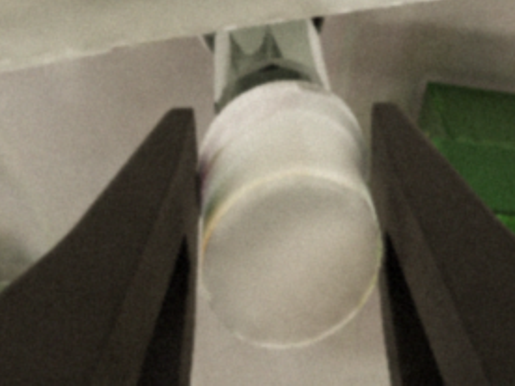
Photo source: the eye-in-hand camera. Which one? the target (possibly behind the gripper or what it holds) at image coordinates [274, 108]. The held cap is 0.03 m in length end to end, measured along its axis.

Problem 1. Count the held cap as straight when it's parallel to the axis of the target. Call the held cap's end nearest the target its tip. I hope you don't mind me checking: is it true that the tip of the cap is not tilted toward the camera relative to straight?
Yes
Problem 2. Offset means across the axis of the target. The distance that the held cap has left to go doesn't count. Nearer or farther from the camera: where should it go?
farther
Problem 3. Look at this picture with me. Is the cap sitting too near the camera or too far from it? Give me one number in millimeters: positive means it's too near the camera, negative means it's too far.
+2 mm
